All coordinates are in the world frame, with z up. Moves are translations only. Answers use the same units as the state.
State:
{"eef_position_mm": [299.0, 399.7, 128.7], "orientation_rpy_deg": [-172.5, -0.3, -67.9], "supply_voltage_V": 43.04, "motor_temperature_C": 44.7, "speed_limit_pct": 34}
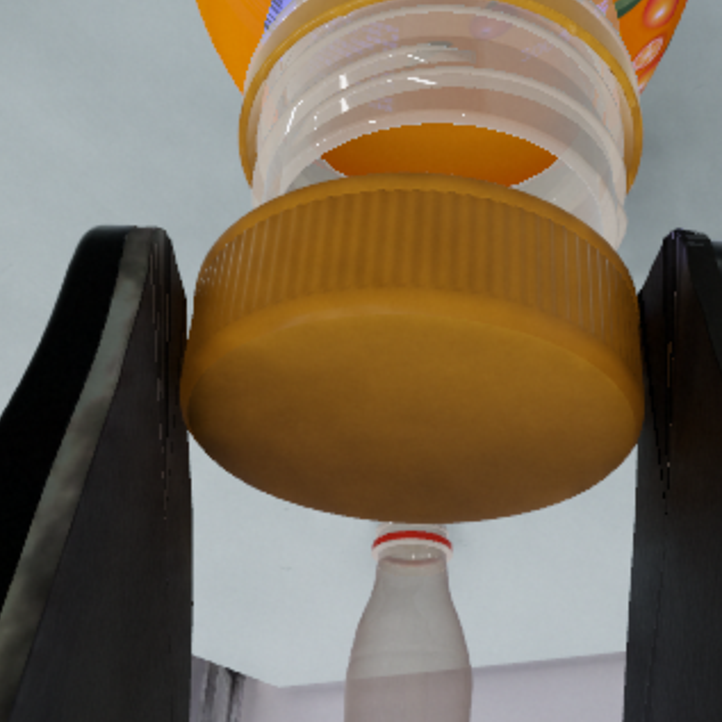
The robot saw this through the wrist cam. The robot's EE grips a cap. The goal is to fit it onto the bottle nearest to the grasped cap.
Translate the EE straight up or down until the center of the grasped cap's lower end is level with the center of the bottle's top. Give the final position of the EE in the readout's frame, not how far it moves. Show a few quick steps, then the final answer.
Now at [299.0, 399.7, 128.7]
Move by [0.0, 0.0, -7.1]
x: 299.0 + 0.0 = 299.0
y: 399.7 + 0.0 = 399.7
z: 128.7 - 7.1 = 121.6
Final answer: [299.0, 399.7, 121.6]
